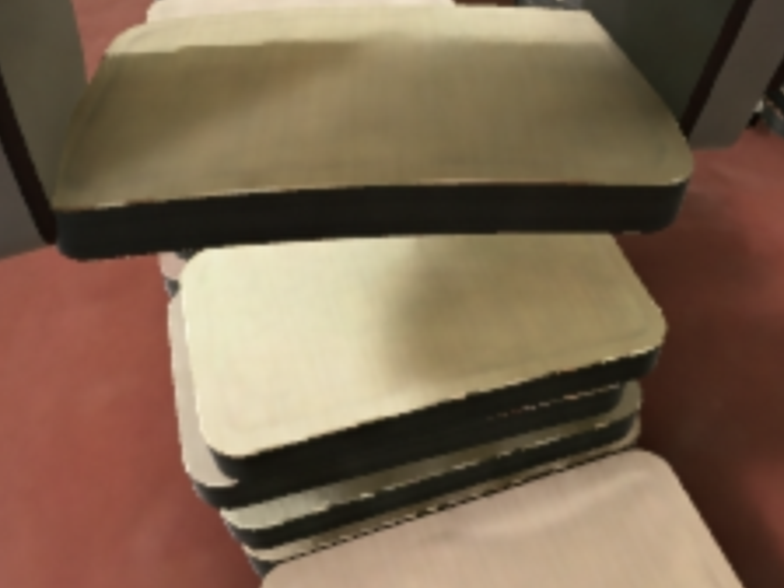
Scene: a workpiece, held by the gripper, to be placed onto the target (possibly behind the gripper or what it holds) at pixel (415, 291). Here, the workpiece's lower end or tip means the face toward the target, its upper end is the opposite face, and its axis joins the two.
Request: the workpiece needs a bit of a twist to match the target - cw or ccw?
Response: ccw
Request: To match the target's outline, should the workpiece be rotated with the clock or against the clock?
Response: against
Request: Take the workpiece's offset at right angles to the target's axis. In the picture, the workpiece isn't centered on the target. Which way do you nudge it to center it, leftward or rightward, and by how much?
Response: Rightward, 4.4 mm
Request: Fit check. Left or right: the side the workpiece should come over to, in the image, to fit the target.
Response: Right
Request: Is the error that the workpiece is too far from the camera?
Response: No
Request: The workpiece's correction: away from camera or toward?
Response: Away from the camera.
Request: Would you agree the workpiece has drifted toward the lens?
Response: Yes
